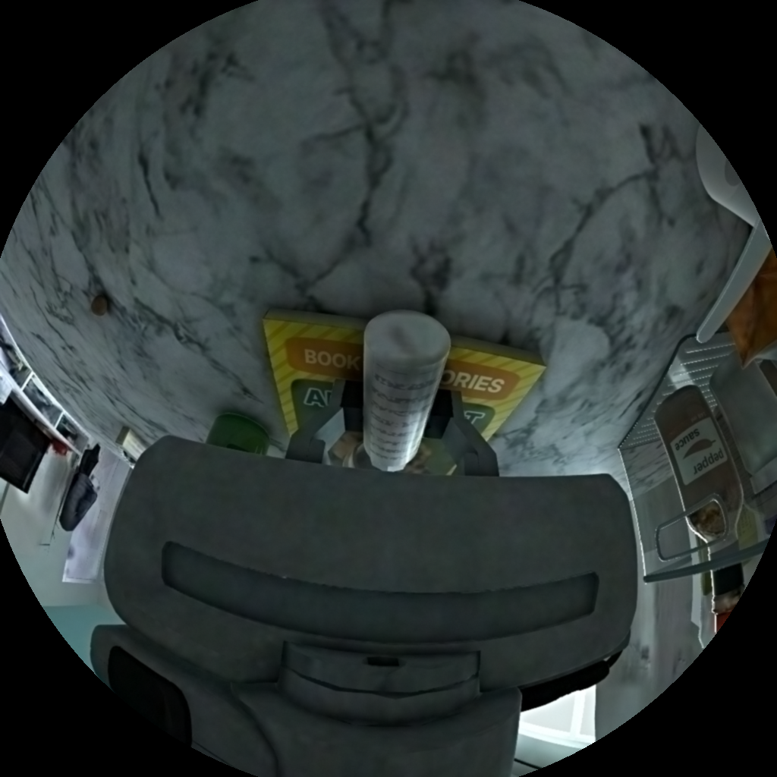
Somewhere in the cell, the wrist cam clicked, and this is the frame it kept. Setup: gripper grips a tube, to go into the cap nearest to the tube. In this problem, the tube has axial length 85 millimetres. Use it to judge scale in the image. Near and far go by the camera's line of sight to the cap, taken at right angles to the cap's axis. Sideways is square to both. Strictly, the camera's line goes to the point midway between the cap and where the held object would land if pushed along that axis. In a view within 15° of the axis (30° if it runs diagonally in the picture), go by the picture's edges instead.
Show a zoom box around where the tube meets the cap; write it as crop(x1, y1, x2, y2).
crop(280, 310, 500, 530)
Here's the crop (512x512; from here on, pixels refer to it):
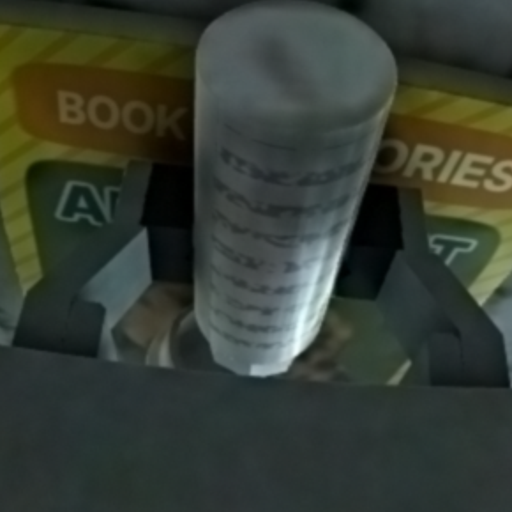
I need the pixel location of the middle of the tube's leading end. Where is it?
(254,334)
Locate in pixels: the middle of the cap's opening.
(224,348)
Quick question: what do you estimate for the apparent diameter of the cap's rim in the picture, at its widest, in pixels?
101
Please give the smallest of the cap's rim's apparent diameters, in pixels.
86
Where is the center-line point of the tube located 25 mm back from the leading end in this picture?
(263,280)
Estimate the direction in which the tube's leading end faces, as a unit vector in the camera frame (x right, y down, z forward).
[-0.07, 0.64, 0.76]
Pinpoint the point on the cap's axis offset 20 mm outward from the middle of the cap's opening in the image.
(250,312)
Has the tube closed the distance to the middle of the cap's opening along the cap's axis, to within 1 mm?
No
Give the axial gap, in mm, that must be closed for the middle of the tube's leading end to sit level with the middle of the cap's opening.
10.2 mm
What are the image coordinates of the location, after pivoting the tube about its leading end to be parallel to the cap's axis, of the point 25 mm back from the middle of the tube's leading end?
(294,283)
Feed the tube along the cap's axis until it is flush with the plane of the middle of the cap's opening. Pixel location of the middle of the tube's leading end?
(241,351)
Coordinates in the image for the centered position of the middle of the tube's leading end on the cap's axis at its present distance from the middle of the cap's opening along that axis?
(237,330)
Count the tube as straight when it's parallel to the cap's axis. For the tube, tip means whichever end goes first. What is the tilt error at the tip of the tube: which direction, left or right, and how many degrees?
Right, 13°
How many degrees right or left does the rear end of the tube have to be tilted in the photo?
13° right.
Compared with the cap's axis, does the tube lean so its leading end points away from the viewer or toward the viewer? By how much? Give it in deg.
8° away
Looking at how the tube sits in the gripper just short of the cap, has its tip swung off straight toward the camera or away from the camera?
Its tip has swung 8° away from the camera.
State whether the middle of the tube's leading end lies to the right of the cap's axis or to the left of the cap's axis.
Right
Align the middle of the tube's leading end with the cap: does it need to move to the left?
Yes
